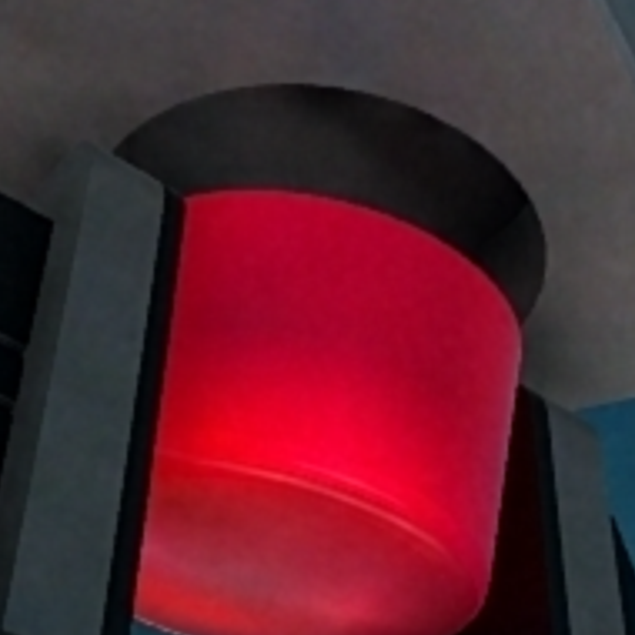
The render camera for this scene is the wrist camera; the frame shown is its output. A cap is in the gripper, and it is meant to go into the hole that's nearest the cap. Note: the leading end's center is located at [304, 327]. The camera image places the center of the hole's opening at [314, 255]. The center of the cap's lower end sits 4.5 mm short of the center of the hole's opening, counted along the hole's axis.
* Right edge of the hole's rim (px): [541, 289]
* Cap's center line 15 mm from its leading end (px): [262, 519]
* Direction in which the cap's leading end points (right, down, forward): [0.18, -0.86, 0.48]
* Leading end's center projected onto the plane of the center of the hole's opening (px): [311, 277]
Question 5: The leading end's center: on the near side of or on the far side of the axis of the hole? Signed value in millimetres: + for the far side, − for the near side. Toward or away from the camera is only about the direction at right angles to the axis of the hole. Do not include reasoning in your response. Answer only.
2
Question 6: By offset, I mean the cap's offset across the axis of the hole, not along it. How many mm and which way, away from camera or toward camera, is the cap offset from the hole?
2 mm away from the camera.
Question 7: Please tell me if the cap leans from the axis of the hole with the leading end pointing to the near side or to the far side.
Near side
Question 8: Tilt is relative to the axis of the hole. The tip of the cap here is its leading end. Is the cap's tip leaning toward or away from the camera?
It's leaning toward the camera.
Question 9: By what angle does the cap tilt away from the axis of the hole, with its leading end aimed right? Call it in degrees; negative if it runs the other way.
3
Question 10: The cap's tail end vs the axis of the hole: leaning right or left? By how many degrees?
Left, 3°
